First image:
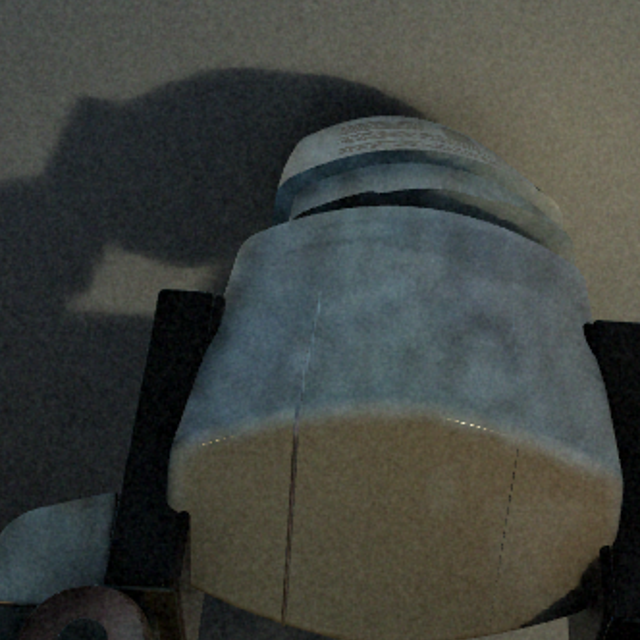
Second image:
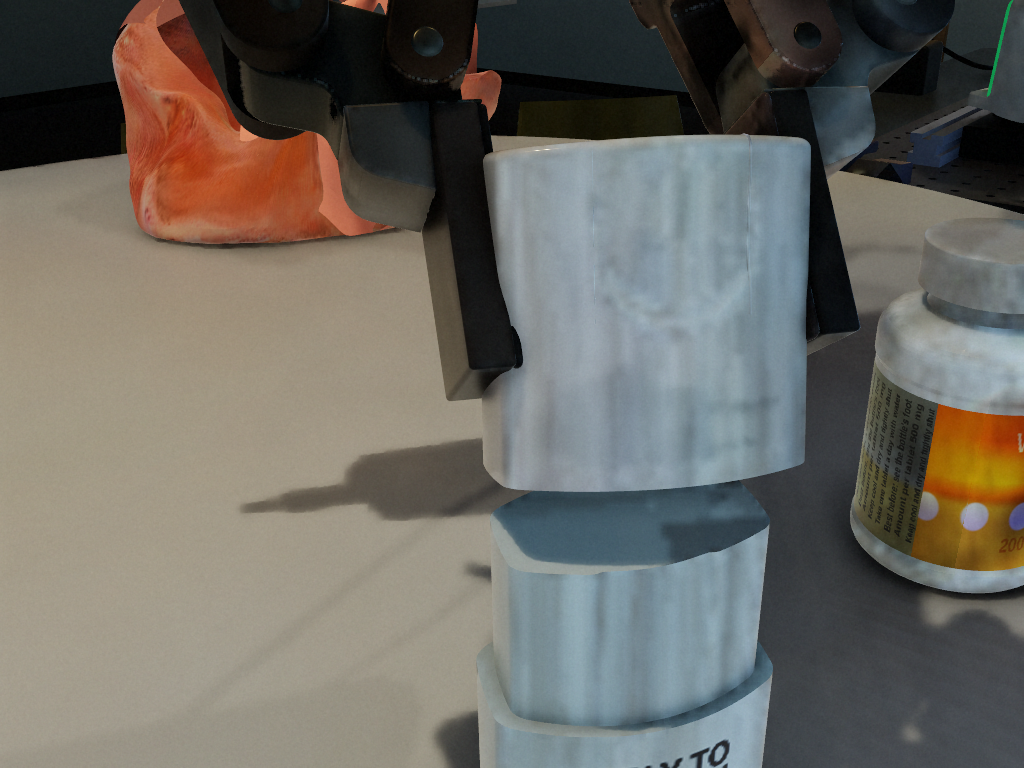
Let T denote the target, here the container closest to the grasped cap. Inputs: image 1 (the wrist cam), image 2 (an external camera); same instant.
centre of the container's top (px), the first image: (428, 282)
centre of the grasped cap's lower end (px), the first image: (408, 312)
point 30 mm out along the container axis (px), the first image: (447, 335)
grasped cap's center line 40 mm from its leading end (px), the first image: (401, 502)
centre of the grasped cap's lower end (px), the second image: (641, 463)
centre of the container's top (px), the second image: (628, 515)
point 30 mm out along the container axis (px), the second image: (634, 324)
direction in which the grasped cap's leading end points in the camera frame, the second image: [0.04, 0.98, 0.17]
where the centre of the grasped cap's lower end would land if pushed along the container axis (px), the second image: (640, 502)
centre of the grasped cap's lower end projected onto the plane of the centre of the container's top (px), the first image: (405, 302)
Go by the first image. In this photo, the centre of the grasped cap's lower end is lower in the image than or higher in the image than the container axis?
lower
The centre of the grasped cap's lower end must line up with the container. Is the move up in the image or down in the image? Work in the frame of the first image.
up
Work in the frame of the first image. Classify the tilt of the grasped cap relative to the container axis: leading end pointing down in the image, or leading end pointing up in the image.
up
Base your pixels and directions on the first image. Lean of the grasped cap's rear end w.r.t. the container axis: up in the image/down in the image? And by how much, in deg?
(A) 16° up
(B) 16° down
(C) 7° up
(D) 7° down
B
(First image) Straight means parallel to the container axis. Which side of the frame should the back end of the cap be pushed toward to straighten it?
Right
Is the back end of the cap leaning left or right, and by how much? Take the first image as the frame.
Left, 4°
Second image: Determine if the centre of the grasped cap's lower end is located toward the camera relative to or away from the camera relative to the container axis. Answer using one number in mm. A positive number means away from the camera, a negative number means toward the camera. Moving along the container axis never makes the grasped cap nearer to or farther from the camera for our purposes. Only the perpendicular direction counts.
+3.7
